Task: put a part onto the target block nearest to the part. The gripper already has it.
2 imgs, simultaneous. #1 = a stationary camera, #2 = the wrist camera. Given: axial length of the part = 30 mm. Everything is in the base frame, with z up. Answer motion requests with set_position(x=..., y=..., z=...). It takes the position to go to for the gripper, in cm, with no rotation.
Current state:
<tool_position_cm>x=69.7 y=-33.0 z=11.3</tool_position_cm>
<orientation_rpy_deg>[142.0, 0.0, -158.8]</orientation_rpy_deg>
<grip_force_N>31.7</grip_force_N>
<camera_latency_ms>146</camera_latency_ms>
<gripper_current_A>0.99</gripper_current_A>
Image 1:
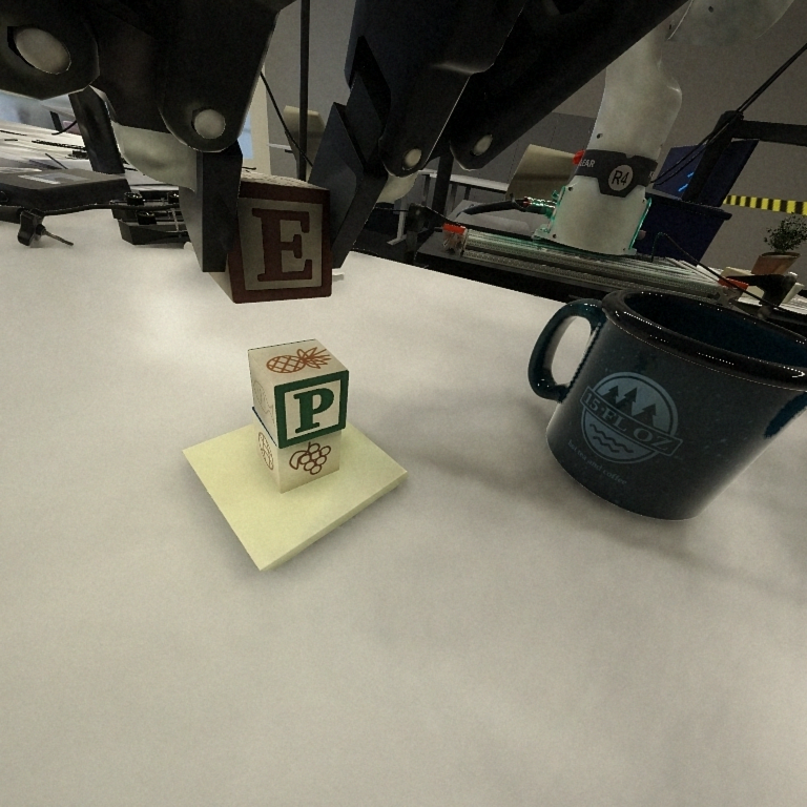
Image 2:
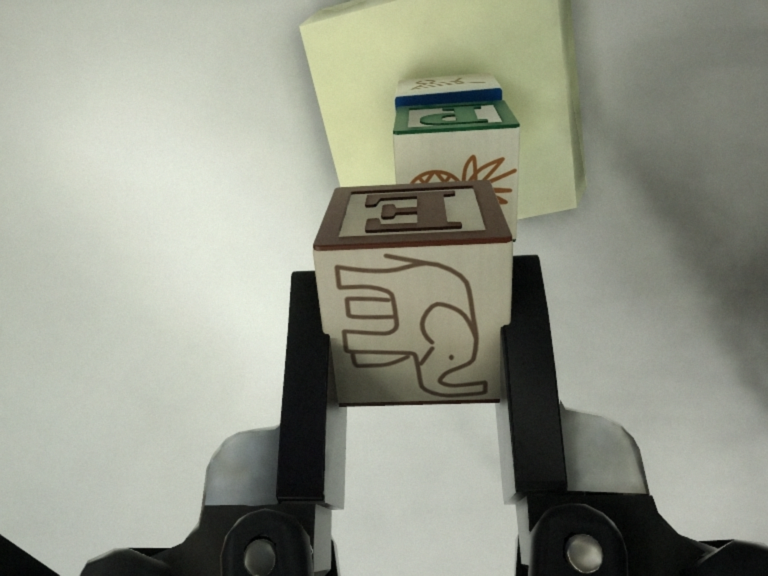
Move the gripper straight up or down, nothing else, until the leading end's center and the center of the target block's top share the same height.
set_position(x=69.7, y=-33.0, z=8.2)

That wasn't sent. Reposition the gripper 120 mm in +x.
set_position(x=81.7, y=-33.0, z=11.3)
